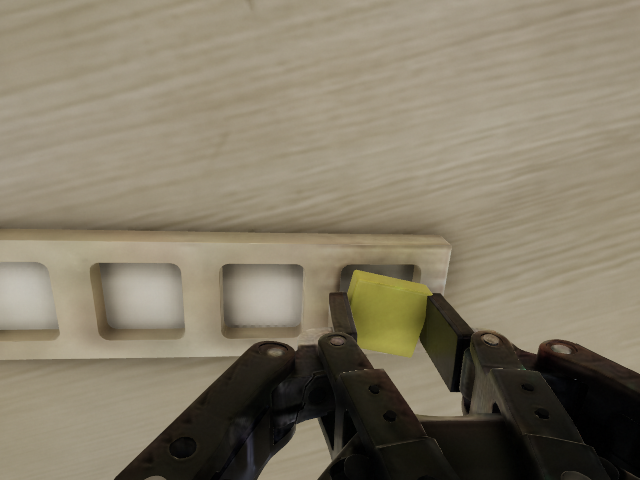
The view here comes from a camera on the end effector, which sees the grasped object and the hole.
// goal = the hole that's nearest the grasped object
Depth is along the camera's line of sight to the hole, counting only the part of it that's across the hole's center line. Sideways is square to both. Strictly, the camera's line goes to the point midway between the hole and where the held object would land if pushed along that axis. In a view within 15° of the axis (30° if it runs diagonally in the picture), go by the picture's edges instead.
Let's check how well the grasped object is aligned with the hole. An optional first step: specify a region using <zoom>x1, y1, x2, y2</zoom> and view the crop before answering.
<zoom>290, 230, 440, 380</zoom>
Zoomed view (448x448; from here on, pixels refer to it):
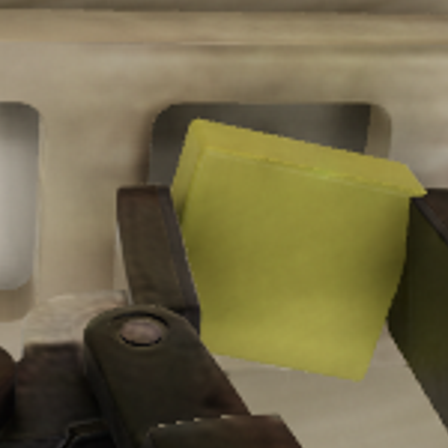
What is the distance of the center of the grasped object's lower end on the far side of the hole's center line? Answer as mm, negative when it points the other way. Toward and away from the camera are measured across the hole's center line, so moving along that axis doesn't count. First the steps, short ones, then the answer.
Leading end at (270, 232), hole at (263, 215)
Gap along the axis ≈ 7.6 mm
Pushed straight in, it lands at (258, 207)
Its miss has a component of 9.3 px nearer to the camera
Scale that way ≈ 5.9 px/mm
Offset = 9.3 / 5.9 = 1.6 mm
Answer: -1.6
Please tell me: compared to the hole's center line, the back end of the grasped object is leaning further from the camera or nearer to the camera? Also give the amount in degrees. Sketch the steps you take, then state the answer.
Leading end at (270, 232)
10 mm back along its center line: (285, 267)
If it were straight, that would be at (287, 269)
The difference has a component of 3.5 px nearer to the camera
At about 6.38 px/mm, that's 3.5 / 6.38 = 0.5 mm
Its back end leans asin(0.5 / 10) = 3° that way, so its leading end points further from the camera
Answer: 3° nearer
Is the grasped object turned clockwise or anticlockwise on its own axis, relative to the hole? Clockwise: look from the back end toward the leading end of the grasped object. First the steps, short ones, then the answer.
Across its leading end, its midline runs from (162, 210) to (375, 254)
Matched to the hole, that would run from (159, 231) to (380, 234)
So it's rolled about 11° clockwise
Answer: Clockwise
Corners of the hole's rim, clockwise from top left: (153, 101), (396, 103), (364, 319), (137, 321)
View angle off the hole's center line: 31°
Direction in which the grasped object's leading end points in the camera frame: [-0.06, -0.30, 0.95]
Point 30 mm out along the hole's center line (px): (319, 330)
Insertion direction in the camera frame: [-0.10, -0.34, 0.94]
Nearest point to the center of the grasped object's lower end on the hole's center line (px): (276, 240)
